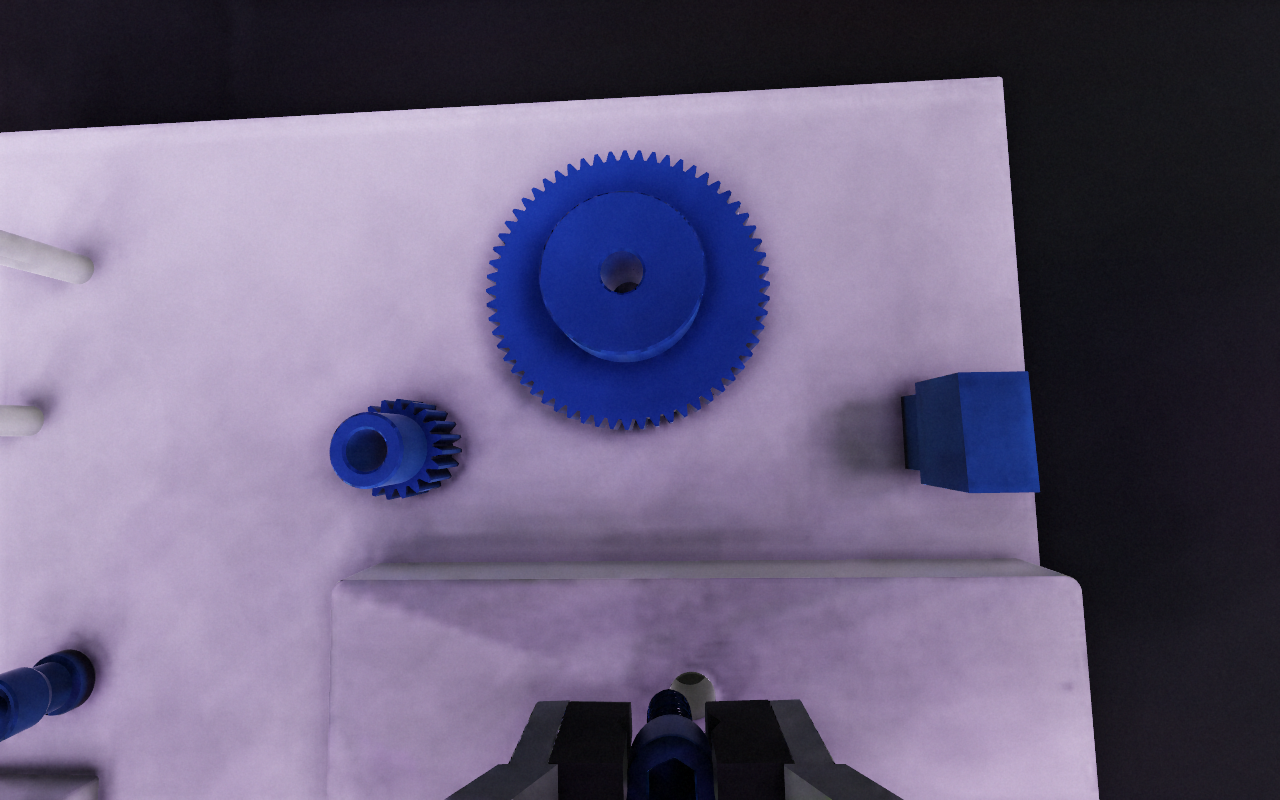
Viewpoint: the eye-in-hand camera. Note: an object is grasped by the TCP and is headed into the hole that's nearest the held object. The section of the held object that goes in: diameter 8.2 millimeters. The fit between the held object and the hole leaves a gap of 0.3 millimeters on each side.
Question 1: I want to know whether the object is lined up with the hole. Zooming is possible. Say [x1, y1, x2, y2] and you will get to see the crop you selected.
[540, 600, 740, 800]
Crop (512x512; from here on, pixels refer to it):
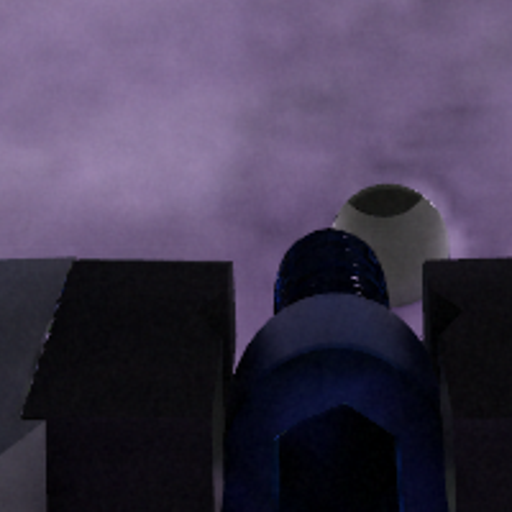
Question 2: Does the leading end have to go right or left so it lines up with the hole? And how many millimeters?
5 mm right
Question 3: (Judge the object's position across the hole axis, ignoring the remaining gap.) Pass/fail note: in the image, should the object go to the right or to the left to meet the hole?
To the right
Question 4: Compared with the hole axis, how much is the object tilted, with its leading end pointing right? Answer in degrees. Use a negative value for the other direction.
-1
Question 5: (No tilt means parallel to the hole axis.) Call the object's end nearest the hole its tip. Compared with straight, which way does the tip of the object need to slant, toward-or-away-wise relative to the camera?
Toward the camera
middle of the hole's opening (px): (389, 246)
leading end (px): (330, 287)
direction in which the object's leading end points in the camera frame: [0.05, 0.23, 0.97]
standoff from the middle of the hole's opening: 5 mm
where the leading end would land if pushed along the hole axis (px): (330, 250)
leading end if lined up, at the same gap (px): (393, 282)
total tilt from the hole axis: 9°
